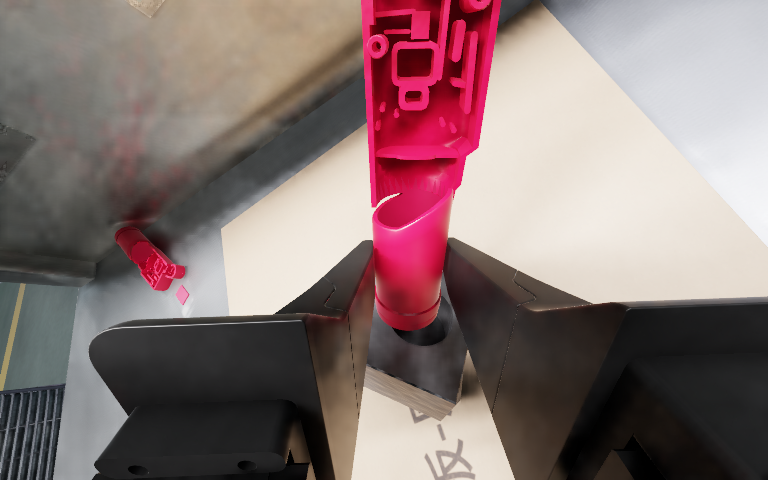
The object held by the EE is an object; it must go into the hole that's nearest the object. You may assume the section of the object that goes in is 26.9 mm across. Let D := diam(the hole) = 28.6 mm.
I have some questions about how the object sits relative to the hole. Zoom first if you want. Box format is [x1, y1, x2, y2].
[230, 70, 640, 480]
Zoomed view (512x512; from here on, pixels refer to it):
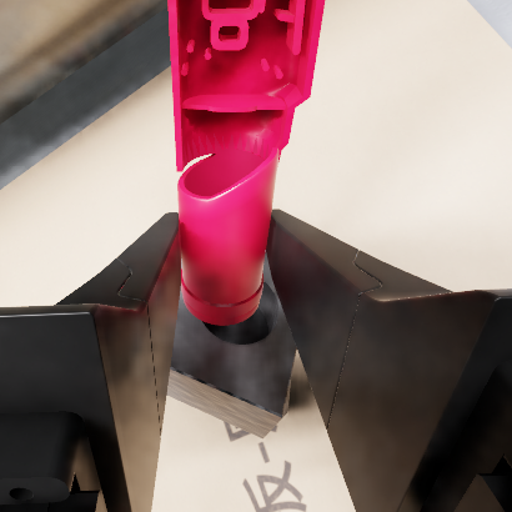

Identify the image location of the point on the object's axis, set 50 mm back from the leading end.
(226, 164)

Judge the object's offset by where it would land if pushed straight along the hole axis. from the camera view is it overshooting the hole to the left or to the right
to the left

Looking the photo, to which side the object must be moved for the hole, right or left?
Right

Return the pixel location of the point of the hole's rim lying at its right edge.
(278, 315)

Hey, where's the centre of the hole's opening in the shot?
(238, 304)

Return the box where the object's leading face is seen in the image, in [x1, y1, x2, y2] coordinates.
[182, 267, 259, 326]

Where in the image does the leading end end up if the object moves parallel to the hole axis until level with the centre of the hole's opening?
(219, 303)

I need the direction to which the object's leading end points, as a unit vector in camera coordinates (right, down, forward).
[0.02, 0.81, 0.59]

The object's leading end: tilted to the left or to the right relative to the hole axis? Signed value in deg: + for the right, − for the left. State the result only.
6.3

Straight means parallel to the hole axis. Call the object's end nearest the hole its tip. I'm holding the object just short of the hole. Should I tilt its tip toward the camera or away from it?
Away from the camera.

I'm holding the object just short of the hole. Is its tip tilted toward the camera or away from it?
Toward the camera.

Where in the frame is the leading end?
(221, 294)

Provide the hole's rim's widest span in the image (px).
83 px

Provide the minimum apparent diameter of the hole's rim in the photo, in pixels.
73 px
